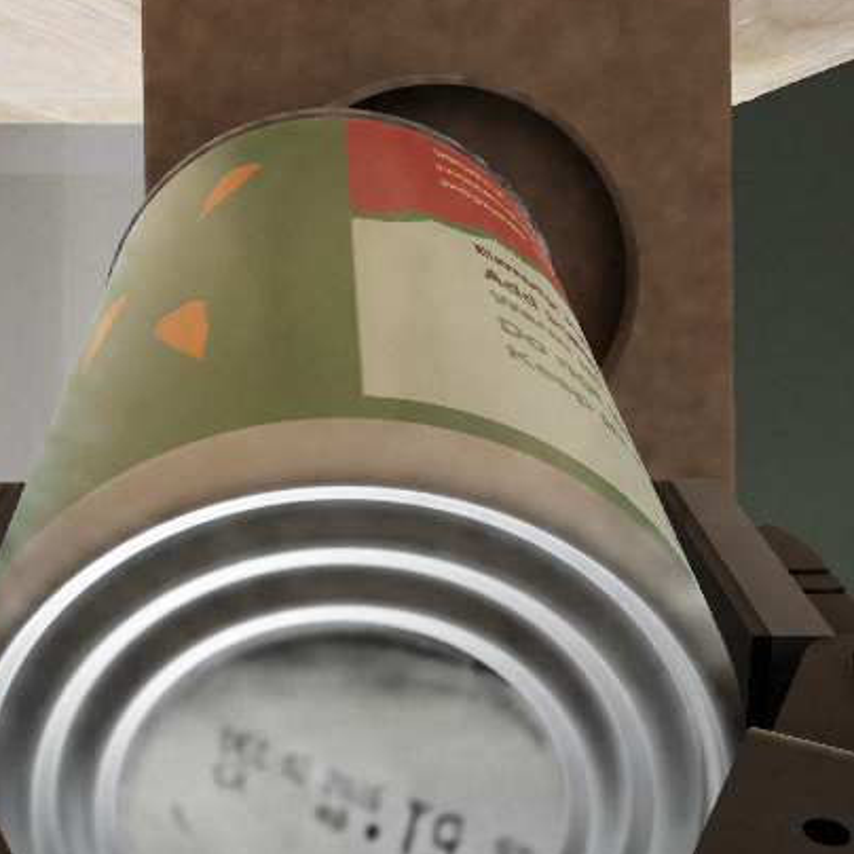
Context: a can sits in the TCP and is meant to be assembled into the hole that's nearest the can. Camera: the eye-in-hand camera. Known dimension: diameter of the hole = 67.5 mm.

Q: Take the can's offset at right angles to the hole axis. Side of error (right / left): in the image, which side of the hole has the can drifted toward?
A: Left
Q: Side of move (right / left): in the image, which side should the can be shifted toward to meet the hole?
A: Right
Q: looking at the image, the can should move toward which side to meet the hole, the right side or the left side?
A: the right side
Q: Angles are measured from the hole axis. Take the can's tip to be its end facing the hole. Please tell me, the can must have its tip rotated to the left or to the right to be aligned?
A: To the right.
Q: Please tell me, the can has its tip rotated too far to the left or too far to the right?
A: Too far to the left.
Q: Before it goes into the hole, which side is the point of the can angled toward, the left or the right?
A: It's angled toward the left.
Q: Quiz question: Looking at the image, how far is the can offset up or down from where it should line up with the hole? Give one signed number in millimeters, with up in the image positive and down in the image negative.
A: -7 mm
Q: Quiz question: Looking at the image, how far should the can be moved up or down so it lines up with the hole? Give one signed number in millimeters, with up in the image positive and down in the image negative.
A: +7 mm
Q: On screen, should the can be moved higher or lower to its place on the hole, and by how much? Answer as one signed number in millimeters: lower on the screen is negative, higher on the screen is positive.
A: +7 mm
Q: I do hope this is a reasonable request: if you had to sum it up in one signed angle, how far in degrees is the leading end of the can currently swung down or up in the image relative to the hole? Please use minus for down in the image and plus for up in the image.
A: +18°
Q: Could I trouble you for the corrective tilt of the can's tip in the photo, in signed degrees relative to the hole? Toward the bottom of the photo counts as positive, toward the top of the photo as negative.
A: +18°
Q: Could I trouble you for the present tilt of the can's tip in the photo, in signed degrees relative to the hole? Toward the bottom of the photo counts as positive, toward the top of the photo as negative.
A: -18°
